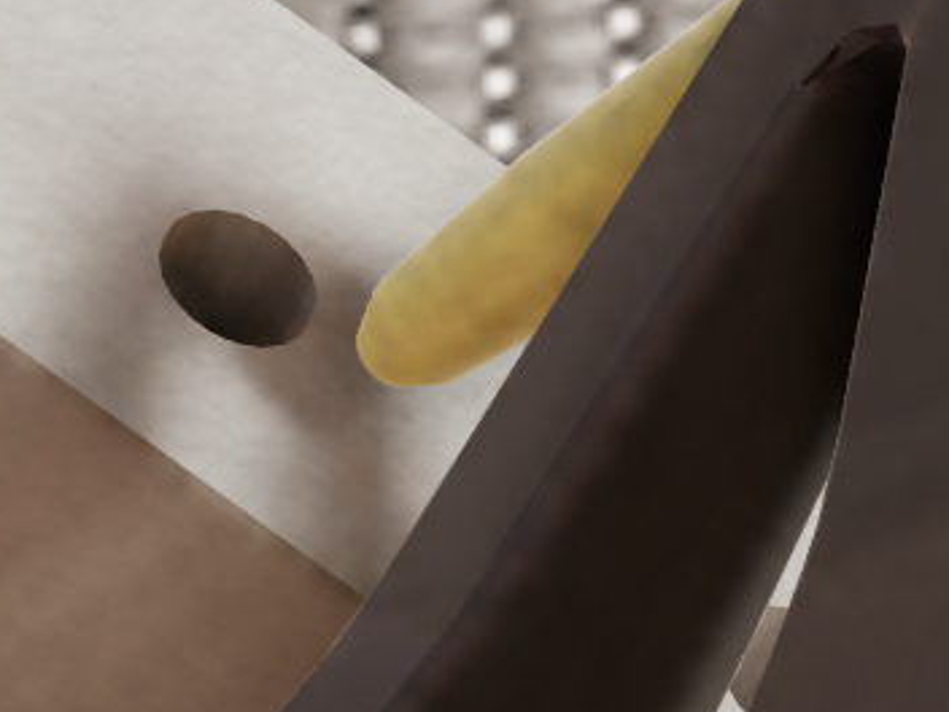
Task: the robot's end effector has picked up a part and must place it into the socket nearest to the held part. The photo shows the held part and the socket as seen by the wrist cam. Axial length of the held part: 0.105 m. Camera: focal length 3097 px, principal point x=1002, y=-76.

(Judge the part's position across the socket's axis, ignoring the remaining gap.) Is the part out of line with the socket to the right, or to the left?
right
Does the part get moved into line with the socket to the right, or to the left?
left
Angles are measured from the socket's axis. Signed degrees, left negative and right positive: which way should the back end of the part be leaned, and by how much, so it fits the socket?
-12.8°
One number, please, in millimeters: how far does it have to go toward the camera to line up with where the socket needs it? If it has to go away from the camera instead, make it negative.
-4.6 mm
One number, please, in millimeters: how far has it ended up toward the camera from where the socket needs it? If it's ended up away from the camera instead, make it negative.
+4.6 mm
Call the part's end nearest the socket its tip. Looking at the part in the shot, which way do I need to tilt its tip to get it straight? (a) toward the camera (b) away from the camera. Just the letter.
a
